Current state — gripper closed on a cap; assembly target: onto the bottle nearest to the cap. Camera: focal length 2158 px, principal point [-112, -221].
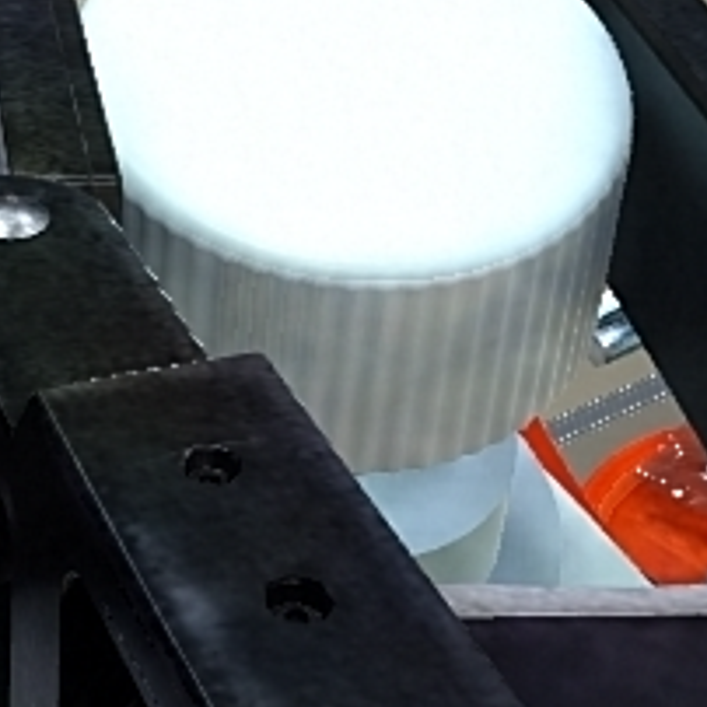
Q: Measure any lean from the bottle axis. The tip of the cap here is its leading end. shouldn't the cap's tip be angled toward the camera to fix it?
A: yes
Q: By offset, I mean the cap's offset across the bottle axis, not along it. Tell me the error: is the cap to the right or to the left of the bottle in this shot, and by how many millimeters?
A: To the left, 3.2 millimeters
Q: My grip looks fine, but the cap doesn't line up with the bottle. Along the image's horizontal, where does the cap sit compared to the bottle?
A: To the left of it.
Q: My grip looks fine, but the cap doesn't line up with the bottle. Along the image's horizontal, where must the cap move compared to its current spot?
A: To the right of it.
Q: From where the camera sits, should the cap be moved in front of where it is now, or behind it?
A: behind
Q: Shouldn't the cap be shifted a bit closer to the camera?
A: No
